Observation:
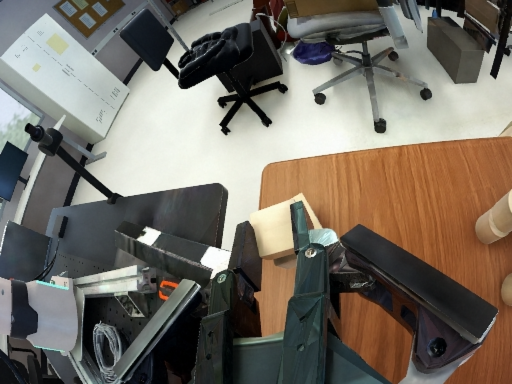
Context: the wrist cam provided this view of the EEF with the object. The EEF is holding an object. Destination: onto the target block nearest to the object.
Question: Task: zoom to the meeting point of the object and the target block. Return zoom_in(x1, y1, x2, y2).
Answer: zoom_in(240, 200, 340, 300)
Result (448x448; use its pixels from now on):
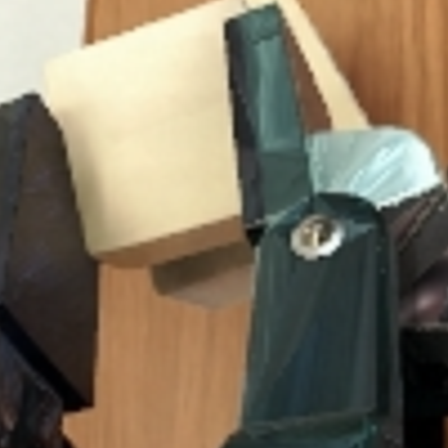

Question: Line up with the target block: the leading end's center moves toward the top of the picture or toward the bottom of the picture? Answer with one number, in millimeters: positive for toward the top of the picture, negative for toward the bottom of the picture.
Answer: -0.3

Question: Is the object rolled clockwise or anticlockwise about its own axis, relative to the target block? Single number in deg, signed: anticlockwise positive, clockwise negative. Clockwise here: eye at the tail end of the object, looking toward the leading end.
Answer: -4.3
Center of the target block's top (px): (214, 170)
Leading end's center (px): (194, 151)
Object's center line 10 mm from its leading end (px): (171, 133)
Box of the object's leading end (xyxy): [81, 25, 320, 276]
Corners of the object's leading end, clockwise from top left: (81, 91), (267, 25), (320, 216), (117, 276)
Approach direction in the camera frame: [0.42, 0.40, 0.82]
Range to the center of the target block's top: 15.7 cm
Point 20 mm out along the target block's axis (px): (170, 137)
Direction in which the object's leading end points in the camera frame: [0.41, 0.40, 0.82]
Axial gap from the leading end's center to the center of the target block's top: 11.1 mm
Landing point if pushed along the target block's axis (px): (217, 168)
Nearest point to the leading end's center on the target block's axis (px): (191, 153)
